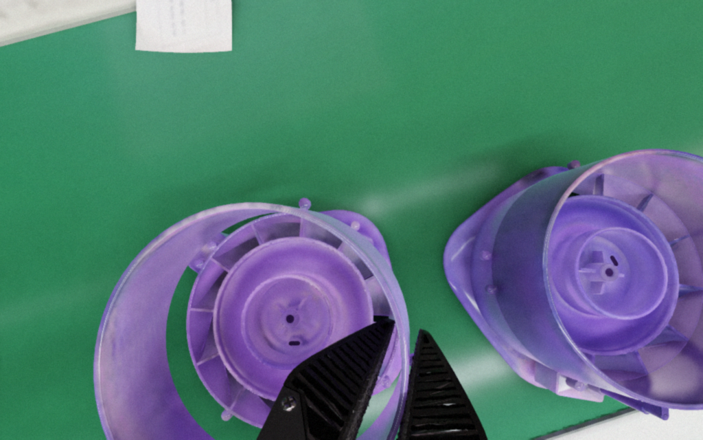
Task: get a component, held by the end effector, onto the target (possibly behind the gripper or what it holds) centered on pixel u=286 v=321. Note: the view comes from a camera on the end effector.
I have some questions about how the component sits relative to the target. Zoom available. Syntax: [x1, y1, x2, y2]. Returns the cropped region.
[60, 30, 470, 440]
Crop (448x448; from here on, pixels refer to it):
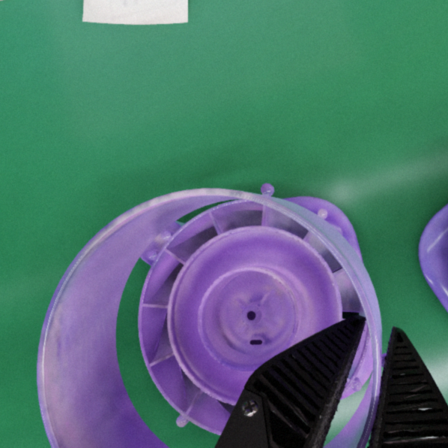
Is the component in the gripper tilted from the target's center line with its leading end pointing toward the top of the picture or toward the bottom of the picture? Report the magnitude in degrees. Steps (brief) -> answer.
Leading end at (243, 331)
30 mm back along its center line: (221, 348)
If it were straight, that would be at (226, 344)
The difference has a component of 4.0 px toward the bottom of the picture
At about 2.74 px/mm, that's 4.0 / 2.74 = 1.5 mm
Its back end leans asin(1.5 / 30) = 3° that way, so its leading end points toward the top of the picture
Final answer: 3° up
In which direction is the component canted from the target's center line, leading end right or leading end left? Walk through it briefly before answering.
Leading end at (243, 331)
30 mm back along its center line: (221, 348)
If it were straight, that would be at (226, 344)
The difference has a component of 5.1 px left
At about 2.61 px/mm, that's 5.1 / 2.61 = 2.0 mm
Its back end leans asin(2.0 / 30) = 4° that way, so its leading end points right
Final answer: Right
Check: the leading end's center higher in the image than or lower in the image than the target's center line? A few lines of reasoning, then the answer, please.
Leading end at (243, 331), target at (247, 318)
Gap along the axis ≈ 11.7 mm
Pushed straight on, it lands at (248, 326)
Its miss has a component of 8.8 px toward the bottom of the picture
Scale that way ≈ 2.11 px/mm
Offset = 8.8 / 2.11 = 4.2 mm
Final answer: Lower
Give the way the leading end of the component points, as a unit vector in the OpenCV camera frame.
[0.07, 0.10, 0.99]
